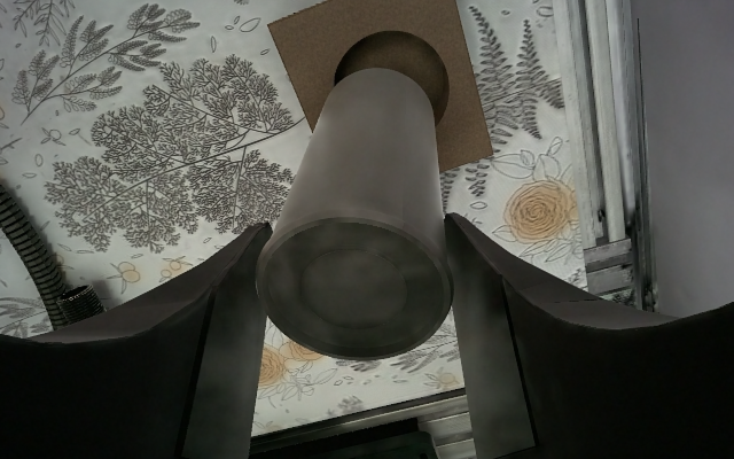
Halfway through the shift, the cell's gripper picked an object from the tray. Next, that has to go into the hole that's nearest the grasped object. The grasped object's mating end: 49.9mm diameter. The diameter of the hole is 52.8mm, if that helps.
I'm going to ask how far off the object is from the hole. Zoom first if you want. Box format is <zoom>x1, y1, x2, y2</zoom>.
<zoom>140, 0, 580, 440</zoom>
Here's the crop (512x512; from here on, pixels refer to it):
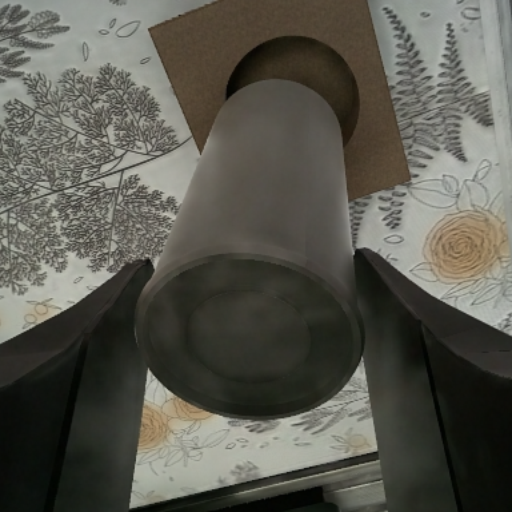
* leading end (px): x=276, y=143
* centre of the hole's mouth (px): x=291, y=109
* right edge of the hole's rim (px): x=359, y=108
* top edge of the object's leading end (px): x=276, y=78
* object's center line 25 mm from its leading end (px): x=272, y=171
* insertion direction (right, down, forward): [-0.01, -0.46, 0.89]
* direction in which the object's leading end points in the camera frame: [0.08, -0.58, 0.81]

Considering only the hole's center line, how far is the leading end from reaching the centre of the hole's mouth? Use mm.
Unclear from nearly end-on: probably 0 to 24 mm. A side view would help.
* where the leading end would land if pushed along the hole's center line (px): x=276, y=138
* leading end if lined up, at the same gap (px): x=292, y=112

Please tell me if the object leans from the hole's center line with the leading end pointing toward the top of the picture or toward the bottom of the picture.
up

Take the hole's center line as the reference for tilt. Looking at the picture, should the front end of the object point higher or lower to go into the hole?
lower

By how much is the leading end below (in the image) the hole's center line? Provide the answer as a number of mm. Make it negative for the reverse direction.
11.5

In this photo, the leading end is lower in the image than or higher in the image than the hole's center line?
lower

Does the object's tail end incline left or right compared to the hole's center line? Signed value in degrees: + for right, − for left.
-4.8

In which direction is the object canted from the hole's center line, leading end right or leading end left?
right
